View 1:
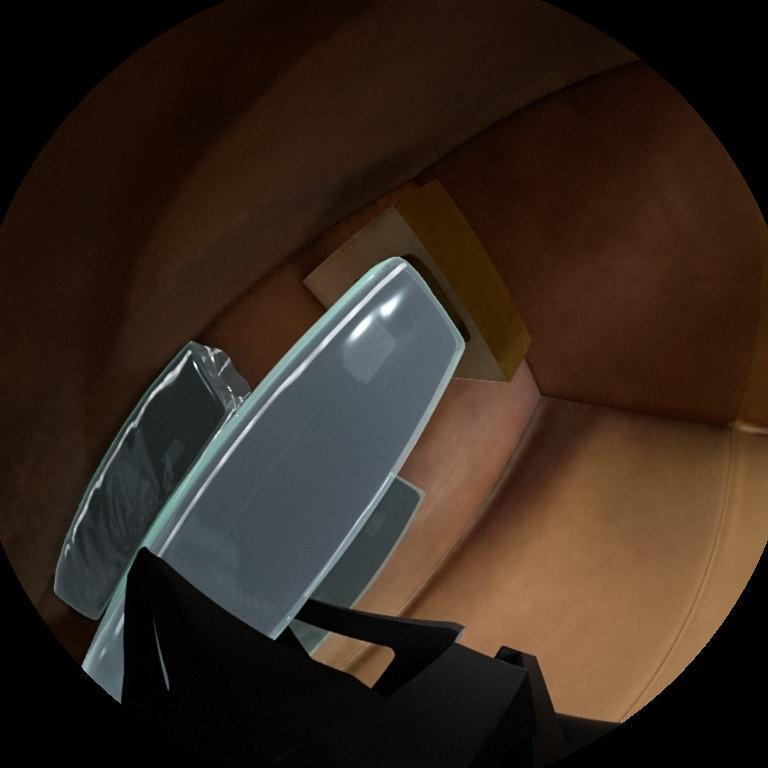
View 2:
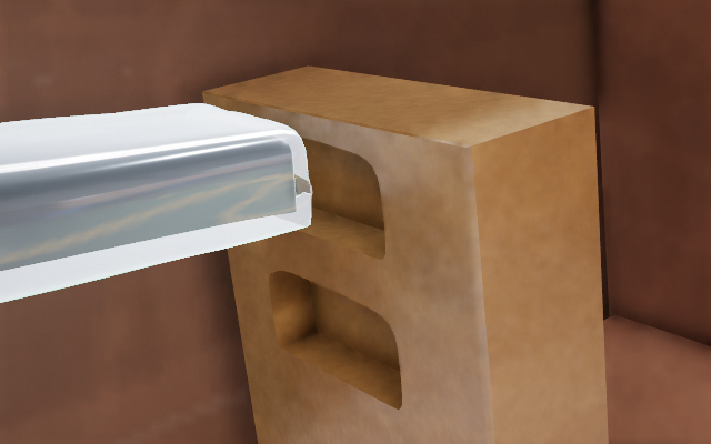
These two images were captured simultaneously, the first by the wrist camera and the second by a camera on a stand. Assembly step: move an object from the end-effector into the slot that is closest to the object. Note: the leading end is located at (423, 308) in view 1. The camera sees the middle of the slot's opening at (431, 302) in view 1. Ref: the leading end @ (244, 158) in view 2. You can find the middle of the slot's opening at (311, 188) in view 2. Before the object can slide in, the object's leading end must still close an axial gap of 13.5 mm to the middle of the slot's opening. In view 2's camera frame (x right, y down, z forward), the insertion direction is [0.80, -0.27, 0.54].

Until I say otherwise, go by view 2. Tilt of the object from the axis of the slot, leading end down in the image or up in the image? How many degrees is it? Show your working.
Leading end at (244, 158)
30 mm back along its center line: (121, 184)
If it were straight, that would be at (121, 193)
The difference has a component of 8.3 px up in the image
At about 4.81 px/mm, that's 8.3 / 4.81 = 1.7 mm
Its back end leans asin(1.7 / 30) = 3° that way, so its leading end points down in the image
Final answer: down, 3°
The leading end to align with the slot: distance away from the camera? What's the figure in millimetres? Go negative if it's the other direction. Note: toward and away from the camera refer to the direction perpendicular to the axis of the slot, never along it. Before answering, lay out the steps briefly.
View 2: leading end at (244, 158), slot at (311, 188)
View 1: leading end at (423, 308), slot at (431, 302)
Let g be the gap along the axis, d the offset away from view 2's camera, and s the offset downward in view 2
s ≈ -10.8 mm
In view 2 it looks 12.4 mm out along the axis: 0.86 g + 0.51 d + 0.01 s = 12.4
In view 1 it looks -0.9 mm across the axis (right is positive): -1.0 d - 0.09 s = -0.9
Solving: g = 13.4 mm, d = 1.9 mm
Final answer: -1.9
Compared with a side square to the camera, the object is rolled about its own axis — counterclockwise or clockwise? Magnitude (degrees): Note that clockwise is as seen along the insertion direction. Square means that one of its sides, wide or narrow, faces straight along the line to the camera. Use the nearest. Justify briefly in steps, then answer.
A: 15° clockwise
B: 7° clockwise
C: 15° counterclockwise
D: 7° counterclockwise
Across its leading end, its midline runs from (239, 109) to (248, 206)
Square to the camera, that would run from (233, 109) to (254, 207)
So it's rolled about 15° clockwise
Final answer: A
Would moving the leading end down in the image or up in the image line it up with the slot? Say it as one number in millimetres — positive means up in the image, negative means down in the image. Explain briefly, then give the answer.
Leading end at (244, 158), slot at (311, 188)
Gap along the axis ≈ 13.5 mm
Pushed straight in, it lands at (294, 144)
Its miss has a component of 47.1 px up in the image
Scale that way ≈ 4.35 px/mm
Offset = 47.1 / 4.35 = 10.8 mm
Final answer: -10.8
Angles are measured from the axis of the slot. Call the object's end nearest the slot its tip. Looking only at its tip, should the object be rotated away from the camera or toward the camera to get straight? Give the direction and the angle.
Toward the camera, 3°
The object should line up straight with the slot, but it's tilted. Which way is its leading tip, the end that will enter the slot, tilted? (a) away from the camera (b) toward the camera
a
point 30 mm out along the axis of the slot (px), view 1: (394, 344)
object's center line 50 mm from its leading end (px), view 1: (351, 400)
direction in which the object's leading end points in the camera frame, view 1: [0.56, -0.75, 0.35]
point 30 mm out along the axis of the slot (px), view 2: (197, 224)
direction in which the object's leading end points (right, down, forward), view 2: [0.79, -0.21, 0.58]
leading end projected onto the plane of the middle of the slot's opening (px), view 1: (439, 290)
